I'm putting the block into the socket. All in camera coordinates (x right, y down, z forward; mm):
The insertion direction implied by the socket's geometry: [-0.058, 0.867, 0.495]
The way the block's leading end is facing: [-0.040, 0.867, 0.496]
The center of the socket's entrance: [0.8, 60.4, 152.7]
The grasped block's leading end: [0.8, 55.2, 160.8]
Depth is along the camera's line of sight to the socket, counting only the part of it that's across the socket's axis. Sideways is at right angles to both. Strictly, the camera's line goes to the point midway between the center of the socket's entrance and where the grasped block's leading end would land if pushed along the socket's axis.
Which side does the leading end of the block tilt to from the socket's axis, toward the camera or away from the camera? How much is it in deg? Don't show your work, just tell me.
Away, 0.1°
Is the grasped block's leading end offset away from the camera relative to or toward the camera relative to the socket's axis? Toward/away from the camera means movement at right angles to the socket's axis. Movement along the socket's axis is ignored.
Away
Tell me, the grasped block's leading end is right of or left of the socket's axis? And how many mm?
Left, 0.7 mm
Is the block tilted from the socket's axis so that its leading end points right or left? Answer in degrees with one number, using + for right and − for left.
1.1
